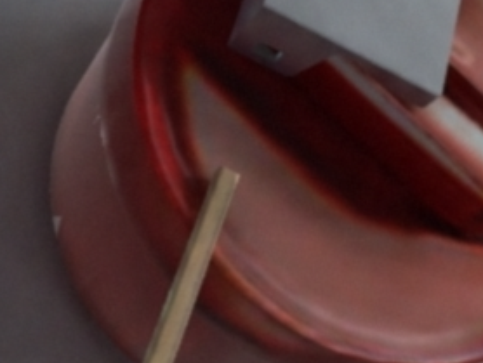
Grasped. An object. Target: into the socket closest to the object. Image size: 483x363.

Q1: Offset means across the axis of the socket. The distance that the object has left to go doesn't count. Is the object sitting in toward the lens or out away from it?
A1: out
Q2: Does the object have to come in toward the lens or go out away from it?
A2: in
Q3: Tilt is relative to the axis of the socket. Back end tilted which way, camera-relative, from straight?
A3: Toward the camera.
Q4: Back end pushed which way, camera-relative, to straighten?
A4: Away from the camera.
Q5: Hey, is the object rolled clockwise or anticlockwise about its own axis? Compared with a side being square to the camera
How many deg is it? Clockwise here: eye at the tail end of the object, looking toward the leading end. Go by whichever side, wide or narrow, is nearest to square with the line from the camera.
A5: Can't tell exactly from this view: probably between 33° clockwise and 0°. I'd look again from closer, or from another side.
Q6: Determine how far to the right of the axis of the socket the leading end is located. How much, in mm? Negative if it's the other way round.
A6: -0.1
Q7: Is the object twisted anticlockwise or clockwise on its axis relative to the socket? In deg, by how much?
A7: Unclear from this view: somewhere between 23° clockwise and 9° anticlockwise. I'd look again from closer, or from another side.
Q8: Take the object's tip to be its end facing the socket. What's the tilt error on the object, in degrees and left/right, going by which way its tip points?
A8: 2° right
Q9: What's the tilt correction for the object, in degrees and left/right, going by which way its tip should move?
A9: 2° left
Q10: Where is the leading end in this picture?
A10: (227, 173)
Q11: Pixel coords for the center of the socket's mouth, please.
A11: (266, 52)
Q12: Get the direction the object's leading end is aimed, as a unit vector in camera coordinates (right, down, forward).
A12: [0.24, -0.74, 0.63]
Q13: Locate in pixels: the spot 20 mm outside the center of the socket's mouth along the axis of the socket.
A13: (242, 128)
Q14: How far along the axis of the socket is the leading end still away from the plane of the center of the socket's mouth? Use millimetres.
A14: 30.1 mm
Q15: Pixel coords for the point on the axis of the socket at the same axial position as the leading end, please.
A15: (229, 169)
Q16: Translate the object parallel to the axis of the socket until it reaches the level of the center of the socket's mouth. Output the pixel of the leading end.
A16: (265, 56)
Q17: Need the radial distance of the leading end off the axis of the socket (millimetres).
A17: 1.8 mm
